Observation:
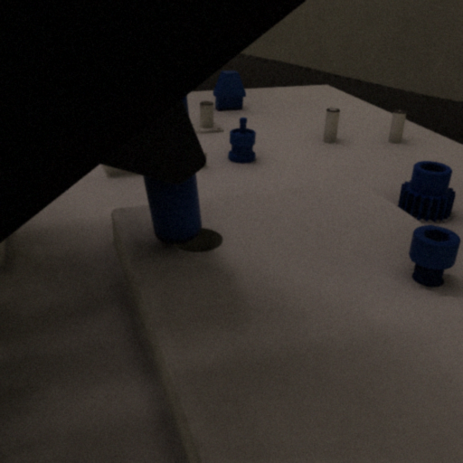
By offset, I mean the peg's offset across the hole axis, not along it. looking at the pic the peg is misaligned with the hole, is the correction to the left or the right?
to the right
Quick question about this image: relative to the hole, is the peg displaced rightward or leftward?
It's displaced leftward.
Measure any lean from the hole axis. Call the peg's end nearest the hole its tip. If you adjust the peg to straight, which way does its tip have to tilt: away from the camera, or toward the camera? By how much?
Toward the camera, 14 degrees
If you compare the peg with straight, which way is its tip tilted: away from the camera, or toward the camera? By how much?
Away from the camera, 14 degrees
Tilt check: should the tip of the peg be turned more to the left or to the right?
left
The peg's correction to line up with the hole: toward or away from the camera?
Toward
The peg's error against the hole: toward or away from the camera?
Away
